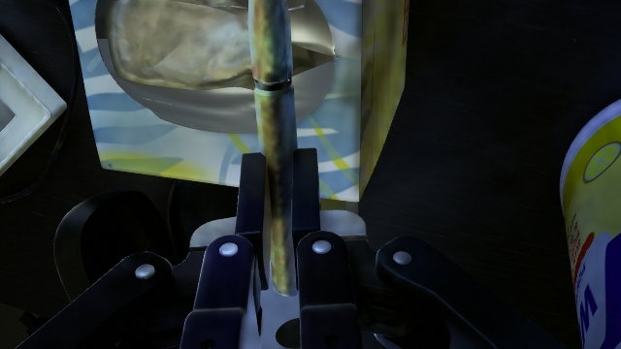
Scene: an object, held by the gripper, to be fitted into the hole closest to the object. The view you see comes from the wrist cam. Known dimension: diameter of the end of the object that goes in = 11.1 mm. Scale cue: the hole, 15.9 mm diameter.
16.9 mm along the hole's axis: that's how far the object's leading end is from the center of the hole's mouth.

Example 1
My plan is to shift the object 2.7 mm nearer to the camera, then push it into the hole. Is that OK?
Not yet. Swing the object's tail end 6 deg to the left and 7 deg further from the camera, pivoting on its leading end. Then make that move, and guide it straight in.
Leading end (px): (289,287)
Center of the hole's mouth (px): (298,332)
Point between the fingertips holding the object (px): (281,177)
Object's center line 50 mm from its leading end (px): (279,157)
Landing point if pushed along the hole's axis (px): (298,327)
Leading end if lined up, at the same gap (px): (289,292)
